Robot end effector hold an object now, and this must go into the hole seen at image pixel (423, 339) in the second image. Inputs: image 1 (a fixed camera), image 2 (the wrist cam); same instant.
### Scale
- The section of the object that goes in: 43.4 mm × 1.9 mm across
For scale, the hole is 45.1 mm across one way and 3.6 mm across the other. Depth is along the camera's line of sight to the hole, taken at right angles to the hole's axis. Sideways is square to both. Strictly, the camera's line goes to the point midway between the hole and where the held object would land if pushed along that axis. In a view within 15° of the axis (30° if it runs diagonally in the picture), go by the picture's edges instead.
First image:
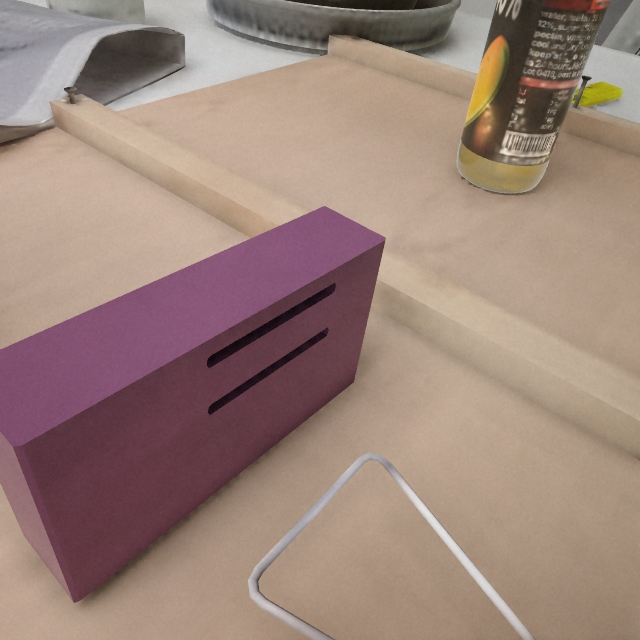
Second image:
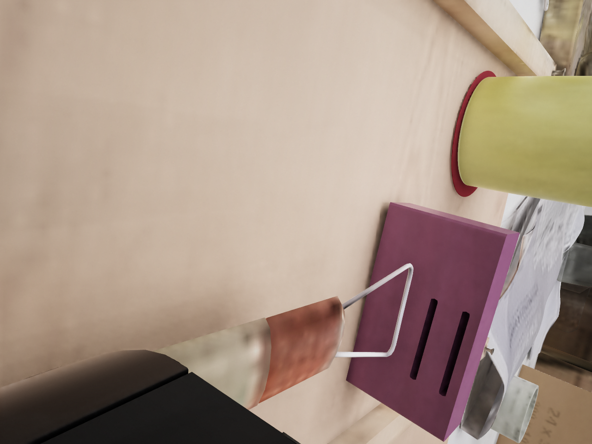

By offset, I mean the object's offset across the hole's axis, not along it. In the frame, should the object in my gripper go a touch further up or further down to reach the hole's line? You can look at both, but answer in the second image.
down
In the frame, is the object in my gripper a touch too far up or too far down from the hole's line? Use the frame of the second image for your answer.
up
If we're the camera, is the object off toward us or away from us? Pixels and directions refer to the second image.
toward us
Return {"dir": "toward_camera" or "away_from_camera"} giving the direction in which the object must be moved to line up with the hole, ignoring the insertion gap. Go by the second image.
{"dir": "away_from_camera"}
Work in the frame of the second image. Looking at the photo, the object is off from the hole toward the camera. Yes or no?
Yes
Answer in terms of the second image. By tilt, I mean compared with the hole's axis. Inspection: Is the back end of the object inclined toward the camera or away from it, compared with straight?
The back end is inclined 3° away from the camera.
